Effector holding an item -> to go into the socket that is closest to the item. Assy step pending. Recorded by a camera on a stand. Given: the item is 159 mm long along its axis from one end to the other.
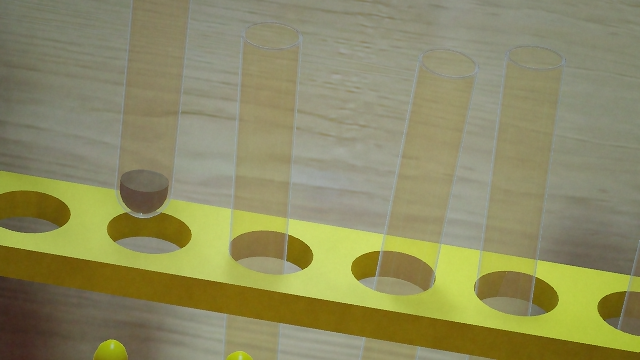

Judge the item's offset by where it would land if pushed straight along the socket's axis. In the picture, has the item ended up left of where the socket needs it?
Yes

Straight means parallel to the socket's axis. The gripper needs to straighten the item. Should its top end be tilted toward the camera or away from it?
toward

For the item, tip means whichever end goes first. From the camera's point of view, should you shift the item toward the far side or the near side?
The near side

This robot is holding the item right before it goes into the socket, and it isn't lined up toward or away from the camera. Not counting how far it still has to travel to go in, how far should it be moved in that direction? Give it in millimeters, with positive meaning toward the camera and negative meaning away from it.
+2 mm

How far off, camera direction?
2 mm too far from the camera.
